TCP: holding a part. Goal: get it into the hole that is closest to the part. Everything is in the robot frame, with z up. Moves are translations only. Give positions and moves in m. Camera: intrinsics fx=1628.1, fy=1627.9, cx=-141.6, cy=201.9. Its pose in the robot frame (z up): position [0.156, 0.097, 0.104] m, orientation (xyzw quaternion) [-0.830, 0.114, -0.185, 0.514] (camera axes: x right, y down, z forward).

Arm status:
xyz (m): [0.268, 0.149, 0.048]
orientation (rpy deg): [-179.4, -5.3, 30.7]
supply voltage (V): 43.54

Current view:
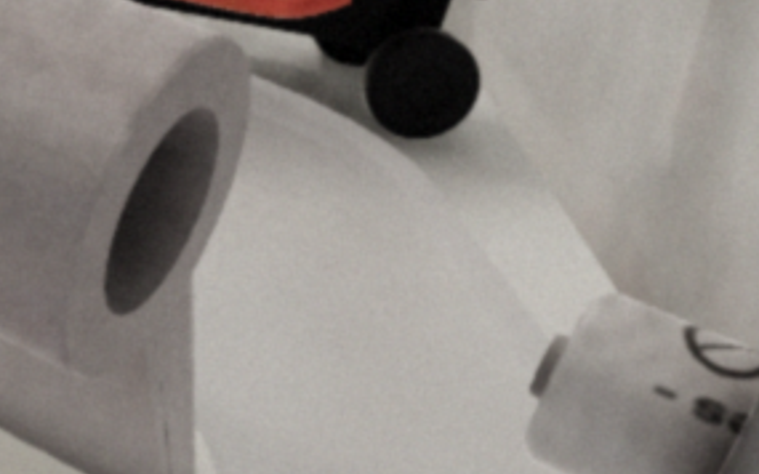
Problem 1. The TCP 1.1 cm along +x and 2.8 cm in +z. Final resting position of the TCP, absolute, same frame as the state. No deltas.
[0.279, 0.149, 0.076]

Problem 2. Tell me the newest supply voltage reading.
43.54 V

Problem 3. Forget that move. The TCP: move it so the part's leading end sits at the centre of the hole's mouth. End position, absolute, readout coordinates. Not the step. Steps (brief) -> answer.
Now at [0.268, 0.149, 0.048]
Move by [-0.013, 0.031, -0.003]
x: 0.268 - 0.013 = 0.255
y: 0.149 + 0.031 = 0.180
z: 0.048 - 0.003 = 0.045
Final answer: [0.255, 0.180, 0.045]
